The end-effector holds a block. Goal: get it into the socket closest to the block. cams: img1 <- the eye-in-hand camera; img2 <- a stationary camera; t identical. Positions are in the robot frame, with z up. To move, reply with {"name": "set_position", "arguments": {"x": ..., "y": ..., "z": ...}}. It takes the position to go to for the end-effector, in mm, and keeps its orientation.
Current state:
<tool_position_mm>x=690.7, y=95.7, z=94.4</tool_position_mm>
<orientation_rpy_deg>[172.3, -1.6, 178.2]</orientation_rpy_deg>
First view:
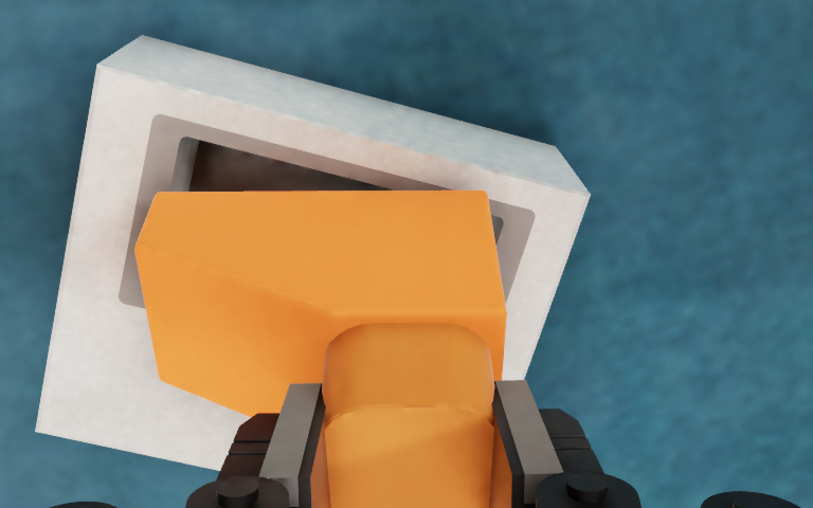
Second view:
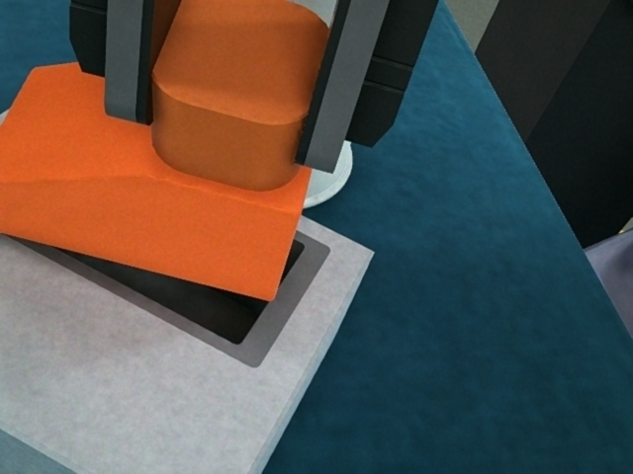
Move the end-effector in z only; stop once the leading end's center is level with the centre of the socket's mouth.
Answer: {"name": "set_position", "arguments": {"x": 690.7, "y": 95.7, "z": 89.2}}

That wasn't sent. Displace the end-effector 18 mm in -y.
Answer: {"name": "set_position", "arguments": {"x": 690.7, "y": 77.7, "z": 94.4}}
